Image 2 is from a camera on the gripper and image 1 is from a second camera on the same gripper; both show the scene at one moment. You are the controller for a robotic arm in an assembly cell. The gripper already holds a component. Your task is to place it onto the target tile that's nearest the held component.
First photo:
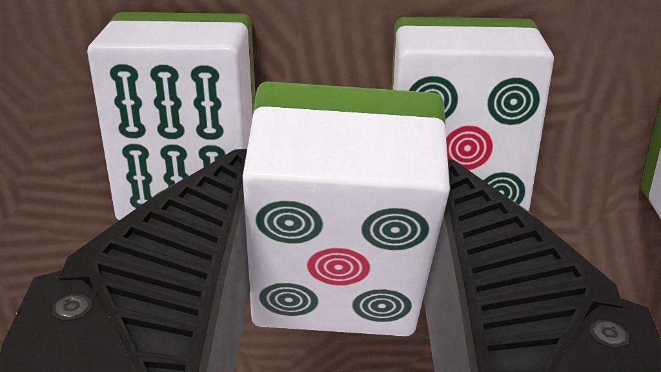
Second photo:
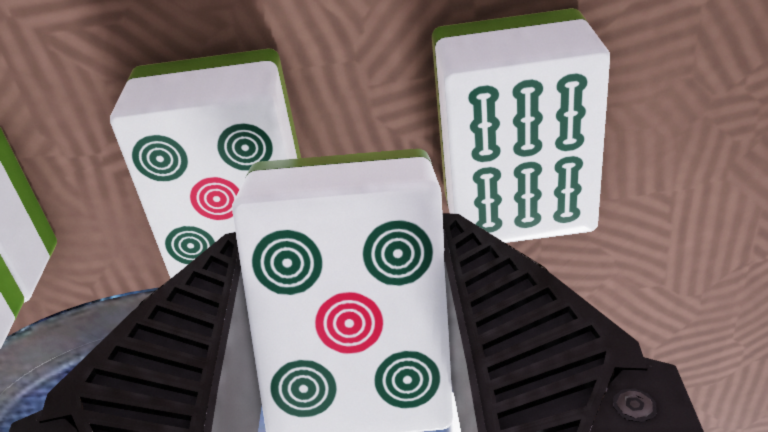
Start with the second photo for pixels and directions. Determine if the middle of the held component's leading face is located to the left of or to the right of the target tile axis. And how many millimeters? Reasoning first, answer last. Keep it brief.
Leading end at (349, 267), target tile at (217, 199)
Gap along the axis ≈ 23.5 mm
Pushed straight on, it lands at (347, 203)
Its miss has a component of 130.4 px right
Scale that way ≈ 4.32 px/mm
Offset = 130.4 / 4.32 = 30.2 mm
Answer: Right, 30.2 mm
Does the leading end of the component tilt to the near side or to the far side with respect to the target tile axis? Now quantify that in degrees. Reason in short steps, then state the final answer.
If it were straight, the component would be seen about 41° from end-on
It's seen about 23° from end-on
Its rear end leans 41 - 23 = 18° to the near side, so its leading end points to the far side
Answer: Far side, 18°
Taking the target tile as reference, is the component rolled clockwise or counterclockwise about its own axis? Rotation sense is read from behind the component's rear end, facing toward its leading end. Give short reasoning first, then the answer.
Across its leading end, its midline runs from (264, 275) to (434, 260)
Matched to the target tile, that would run from (265, 279) to (434, 256)
So it's rolled about 3° clockwise
Answer: Clockwise
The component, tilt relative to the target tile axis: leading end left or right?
Right
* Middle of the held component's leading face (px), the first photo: (343, 172)
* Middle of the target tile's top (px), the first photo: (467, 147)
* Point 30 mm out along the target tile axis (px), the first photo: (484, 214)
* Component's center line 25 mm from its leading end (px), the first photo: (338, 267)
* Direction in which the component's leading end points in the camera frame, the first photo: [0.05, -0.74, 0.67]
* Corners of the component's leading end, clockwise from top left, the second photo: (248, 160), (428, 145), (440, 364), (279, 378)
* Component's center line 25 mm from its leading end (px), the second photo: (348, 322)
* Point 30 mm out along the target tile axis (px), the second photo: (198, 286)
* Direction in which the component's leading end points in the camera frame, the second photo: [-0.04, -0.33, 0.94]
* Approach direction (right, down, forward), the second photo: [-0.06, -0.59, 0.80]
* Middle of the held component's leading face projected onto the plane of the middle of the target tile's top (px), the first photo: (345, 124)
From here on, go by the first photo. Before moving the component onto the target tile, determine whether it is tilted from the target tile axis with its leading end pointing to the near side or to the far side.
Near side
